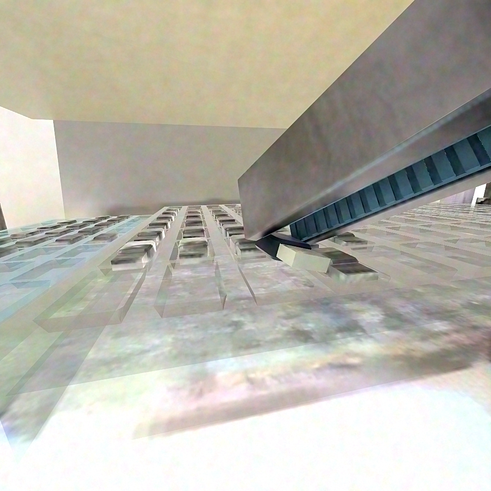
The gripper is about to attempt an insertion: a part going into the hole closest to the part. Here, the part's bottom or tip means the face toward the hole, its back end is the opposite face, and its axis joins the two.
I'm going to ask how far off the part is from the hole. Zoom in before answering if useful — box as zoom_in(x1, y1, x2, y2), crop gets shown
zoom_in(210, 180, 430, 400)
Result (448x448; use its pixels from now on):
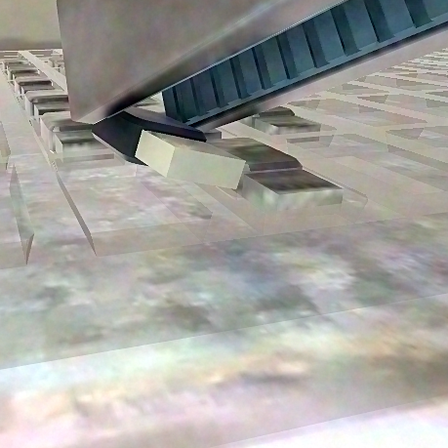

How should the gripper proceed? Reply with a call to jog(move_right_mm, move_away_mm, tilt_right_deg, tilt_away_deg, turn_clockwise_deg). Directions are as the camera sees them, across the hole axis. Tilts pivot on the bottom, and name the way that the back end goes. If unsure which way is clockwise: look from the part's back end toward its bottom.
jog(-5.5, 2.4, -15, -7, 6)

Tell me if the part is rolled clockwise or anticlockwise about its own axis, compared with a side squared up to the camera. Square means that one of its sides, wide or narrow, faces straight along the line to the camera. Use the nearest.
Anticlockwise

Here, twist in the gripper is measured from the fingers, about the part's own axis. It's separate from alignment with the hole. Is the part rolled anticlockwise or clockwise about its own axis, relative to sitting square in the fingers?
Clockwise
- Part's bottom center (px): [152, 162]
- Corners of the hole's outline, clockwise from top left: [50, 159], [138, 151], [218, 217], [90, 232]
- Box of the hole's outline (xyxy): [50, 151, 218, 232]
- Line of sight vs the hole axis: 69 degrees
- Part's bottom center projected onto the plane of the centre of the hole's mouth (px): [151, 189]
